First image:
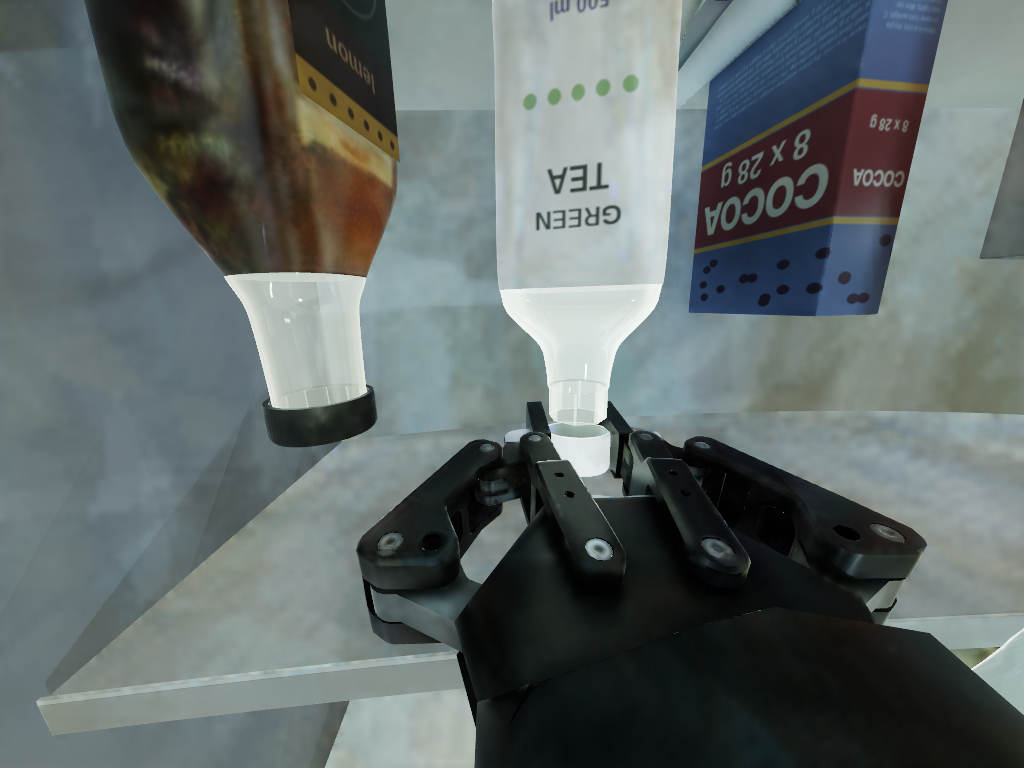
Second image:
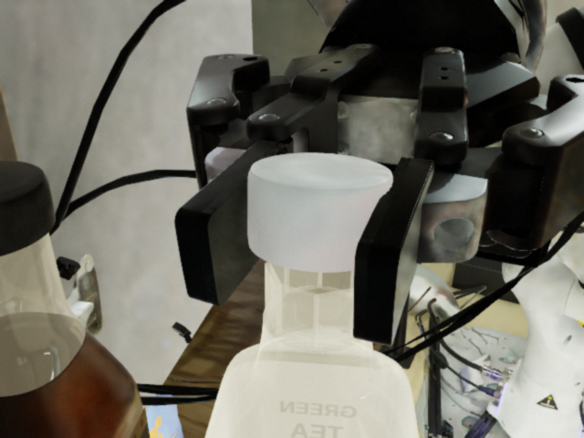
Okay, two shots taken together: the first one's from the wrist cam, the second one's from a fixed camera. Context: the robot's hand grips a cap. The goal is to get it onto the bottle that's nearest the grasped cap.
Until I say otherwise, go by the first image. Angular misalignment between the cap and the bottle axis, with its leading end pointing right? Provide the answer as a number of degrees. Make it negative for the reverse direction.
0
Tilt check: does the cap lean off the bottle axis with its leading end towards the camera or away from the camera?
Away
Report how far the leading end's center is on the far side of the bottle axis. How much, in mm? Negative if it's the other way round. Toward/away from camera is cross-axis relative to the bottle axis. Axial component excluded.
2
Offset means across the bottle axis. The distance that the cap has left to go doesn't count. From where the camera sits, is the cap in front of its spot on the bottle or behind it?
behind
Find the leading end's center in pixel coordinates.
[576, 429]
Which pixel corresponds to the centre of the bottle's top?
[577, 415]
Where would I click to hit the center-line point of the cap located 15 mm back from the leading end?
[575, 461]
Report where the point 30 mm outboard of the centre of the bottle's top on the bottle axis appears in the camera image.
[575, 477]
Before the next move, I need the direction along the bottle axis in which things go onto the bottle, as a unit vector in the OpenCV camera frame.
[-0.02, -0.97, -0.23]
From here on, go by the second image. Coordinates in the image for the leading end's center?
[317, 242]
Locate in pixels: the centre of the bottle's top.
[319, 266]
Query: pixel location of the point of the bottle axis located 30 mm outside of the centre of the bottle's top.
[323, 140]
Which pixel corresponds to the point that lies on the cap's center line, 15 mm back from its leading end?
[321, 176]
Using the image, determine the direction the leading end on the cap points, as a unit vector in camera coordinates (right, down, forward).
[-0.03, 0.94, 0.34]
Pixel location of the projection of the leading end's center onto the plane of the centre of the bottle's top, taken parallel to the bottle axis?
[316, 271]
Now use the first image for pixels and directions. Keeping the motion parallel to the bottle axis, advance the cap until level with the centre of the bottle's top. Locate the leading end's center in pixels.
[576, 414]
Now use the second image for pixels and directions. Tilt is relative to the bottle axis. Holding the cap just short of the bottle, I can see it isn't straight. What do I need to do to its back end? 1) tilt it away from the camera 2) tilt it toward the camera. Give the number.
2
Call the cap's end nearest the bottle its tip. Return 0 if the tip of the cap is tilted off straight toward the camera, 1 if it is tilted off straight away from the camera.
0
